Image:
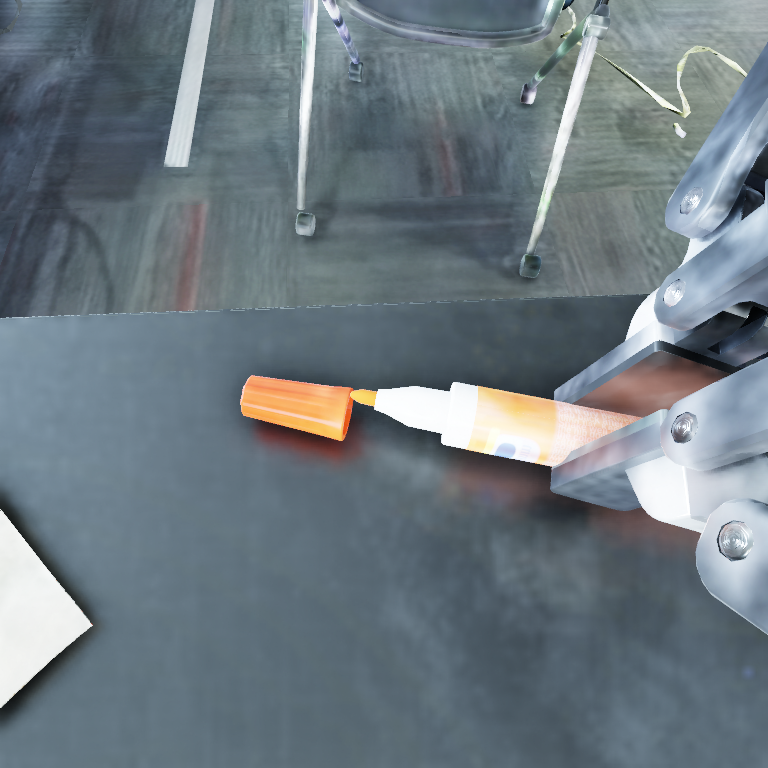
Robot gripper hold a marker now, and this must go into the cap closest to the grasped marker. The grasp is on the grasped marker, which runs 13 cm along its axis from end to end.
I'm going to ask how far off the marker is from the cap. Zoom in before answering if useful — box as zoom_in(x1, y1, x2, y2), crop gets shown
zoom_in(330, 320, 470, 460)
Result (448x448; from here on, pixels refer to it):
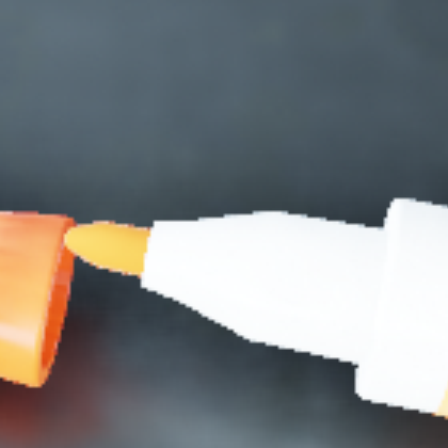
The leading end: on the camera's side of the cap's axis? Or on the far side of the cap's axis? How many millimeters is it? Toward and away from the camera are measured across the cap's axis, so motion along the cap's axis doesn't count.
Unclear from this view: somewhere between 9.0 mm to the camera's side and 1.0 mm to the far side. A closer look or another angle would help.
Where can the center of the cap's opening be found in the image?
[57, 302]
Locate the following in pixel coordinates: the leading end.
[62, 236]
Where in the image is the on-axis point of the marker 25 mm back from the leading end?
[375, 297]
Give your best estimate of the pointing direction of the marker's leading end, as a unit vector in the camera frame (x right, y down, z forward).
[-0.98, -0.19, 0.07]
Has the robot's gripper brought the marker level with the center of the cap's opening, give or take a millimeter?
Yes
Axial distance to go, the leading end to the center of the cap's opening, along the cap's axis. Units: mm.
0.1 mm
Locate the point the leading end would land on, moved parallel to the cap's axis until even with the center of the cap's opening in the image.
[61, 236]
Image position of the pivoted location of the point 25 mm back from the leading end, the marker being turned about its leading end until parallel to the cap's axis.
[374, 296]
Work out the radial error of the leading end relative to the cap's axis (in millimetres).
8.3 mm
